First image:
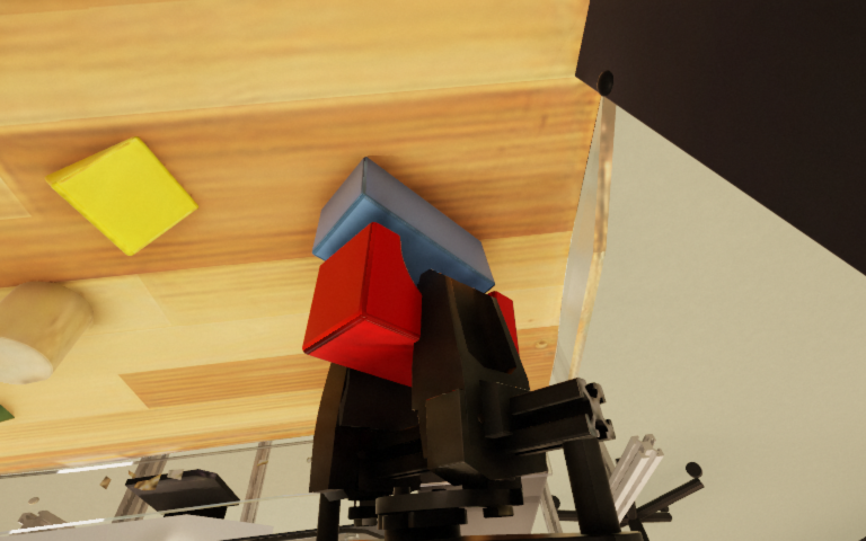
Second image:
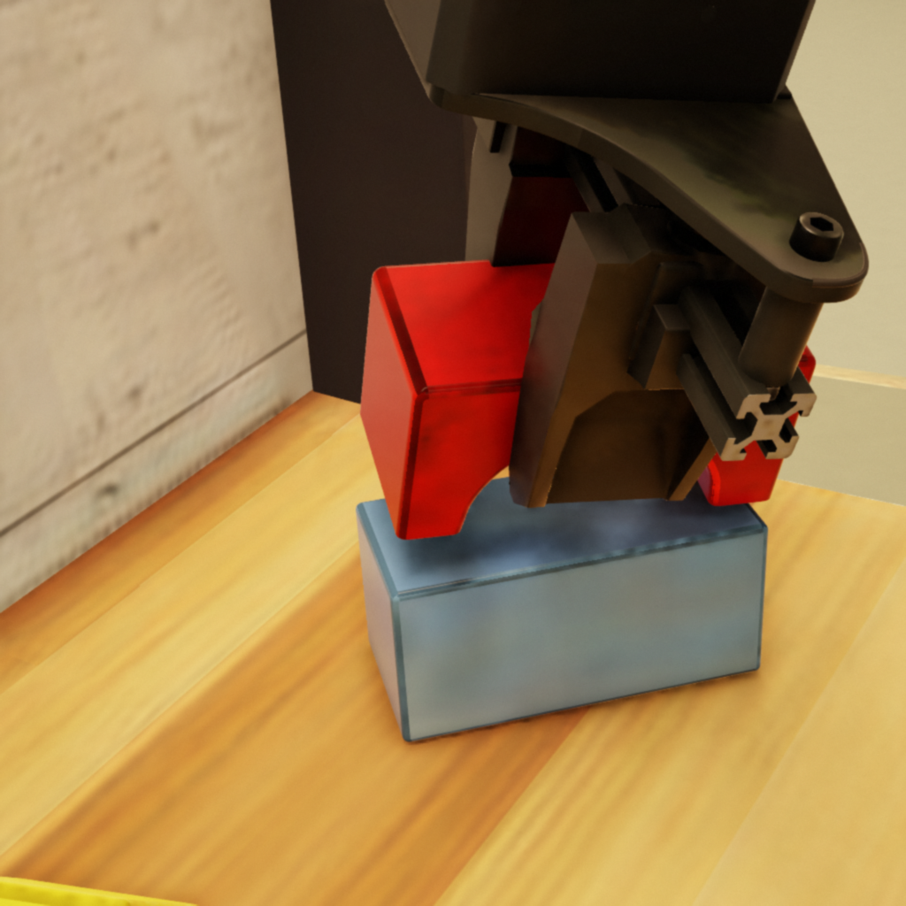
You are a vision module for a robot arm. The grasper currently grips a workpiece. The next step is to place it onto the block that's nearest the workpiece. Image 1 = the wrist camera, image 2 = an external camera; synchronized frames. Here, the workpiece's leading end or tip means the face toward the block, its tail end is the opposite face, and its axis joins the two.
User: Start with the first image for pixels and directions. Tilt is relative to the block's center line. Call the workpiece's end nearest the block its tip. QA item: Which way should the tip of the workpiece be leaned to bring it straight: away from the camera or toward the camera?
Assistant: The tip should be leaned 15° away from the camera.
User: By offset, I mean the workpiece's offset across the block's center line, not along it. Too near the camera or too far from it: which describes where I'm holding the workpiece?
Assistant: Too near the camera.
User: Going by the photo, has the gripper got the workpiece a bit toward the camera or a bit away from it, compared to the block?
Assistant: A bit toward the camera, 1 mm.
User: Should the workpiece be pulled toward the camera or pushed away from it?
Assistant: pushed
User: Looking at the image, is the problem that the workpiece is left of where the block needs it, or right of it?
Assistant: It's right of it.
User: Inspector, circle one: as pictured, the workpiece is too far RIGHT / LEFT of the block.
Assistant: Right
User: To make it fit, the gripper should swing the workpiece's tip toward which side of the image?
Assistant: Left
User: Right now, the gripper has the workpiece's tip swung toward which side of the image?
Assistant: Right
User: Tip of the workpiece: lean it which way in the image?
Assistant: Left
